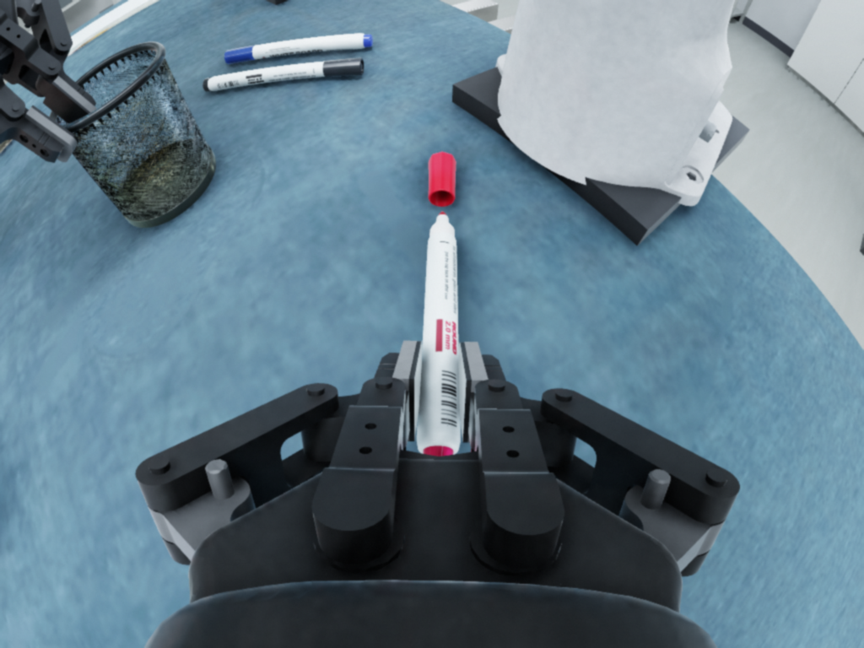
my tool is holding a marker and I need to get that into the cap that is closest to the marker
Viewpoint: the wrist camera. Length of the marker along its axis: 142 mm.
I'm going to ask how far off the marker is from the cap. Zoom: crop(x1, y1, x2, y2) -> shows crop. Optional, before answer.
crop(370, 140, 480, 250)
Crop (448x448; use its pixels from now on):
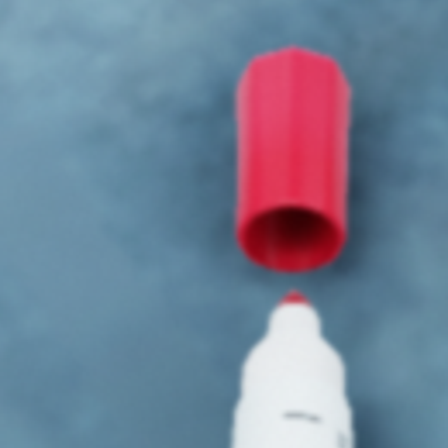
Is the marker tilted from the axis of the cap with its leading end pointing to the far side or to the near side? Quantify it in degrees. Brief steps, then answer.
Leading end at (294, 295)
20 mm back along its center line: (293, 388)
If it were straight, that would be at (293, 414)
The difference has a component of 22.7 px to the near side
At about 4.61 px/mm, that's 22.7 / 4.61 = 4.9 mm
Its rear end leans asin(4.9 / 20) = 14° that way, so its leading end points to the far side
Final answer: 14° to the far side
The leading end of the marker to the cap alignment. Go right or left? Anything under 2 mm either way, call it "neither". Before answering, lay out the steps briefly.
Leading end at (294, 295), cap at (291, 238)
Gap along the axis ≈ 13.0 mm
Pushed straight in, it lands at (295, 225)
Its miss has a component of 4.6 px right
Scale that way ≈ 7.14 px/mm
Offset = 4.6 / 7.14 = 0.6 mm
Final answer: neither
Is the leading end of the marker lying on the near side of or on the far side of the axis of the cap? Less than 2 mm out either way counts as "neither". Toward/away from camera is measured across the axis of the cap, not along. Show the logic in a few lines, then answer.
Leading end at (294, 295), cap at (291, 238)
Gap along the axis ≈ 13.0 mm
Pushed straight in, it lands at (295, 225)
Its miss has a component of 13.9 px to the near side
Scale that way ≈ 4.7 px/mm
Offset = 13.9 / 4.7 = 3.0 mm
Final answer: near side
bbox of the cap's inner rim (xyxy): [243, 207, 338, 269]
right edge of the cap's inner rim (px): (338, 239)
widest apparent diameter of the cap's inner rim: 95 px
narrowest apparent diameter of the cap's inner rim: 62 px
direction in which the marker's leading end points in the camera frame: [0.03, -0.78, 0.63]
